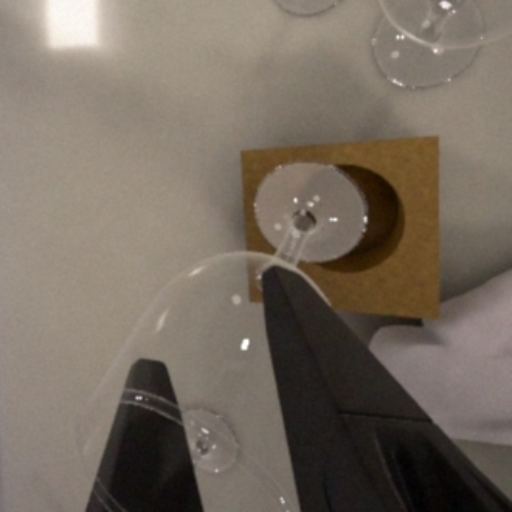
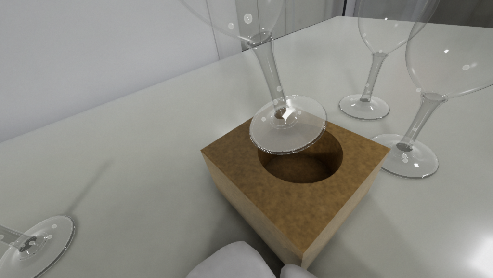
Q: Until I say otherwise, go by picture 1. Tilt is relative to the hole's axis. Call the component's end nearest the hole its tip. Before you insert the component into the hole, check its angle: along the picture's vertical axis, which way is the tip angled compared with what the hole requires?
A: Up
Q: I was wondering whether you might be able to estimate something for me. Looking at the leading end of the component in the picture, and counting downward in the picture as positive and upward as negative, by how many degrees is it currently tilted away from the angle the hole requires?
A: -15°
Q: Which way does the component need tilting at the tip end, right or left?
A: Left
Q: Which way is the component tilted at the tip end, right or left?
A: Right
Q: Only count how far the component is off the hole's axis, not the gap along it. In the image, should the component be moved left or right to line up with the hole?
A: Right
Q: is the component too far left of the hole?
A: yes
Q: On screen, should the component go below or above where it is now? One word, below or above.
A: below
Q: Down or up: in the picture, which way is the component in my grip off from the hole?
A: up
